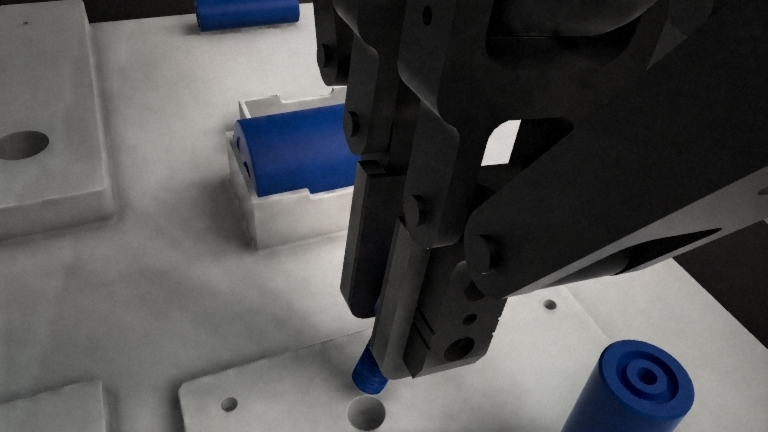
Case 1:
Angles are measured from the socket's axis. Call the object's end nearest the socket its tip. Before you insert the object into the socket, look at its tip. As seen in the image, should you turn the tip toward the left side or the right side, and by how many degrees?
The right side, 18 degrees

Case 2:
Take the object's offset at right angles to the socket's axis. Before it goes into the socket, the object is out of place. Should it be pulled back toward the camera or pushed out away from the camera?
Pulled back

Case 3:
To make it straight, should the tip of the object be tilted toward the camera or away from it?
The tip should be tilted 12° away from the camera.

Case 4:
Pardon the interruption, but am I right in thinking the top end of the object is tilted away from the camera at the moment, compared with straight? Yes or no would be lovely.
Yes
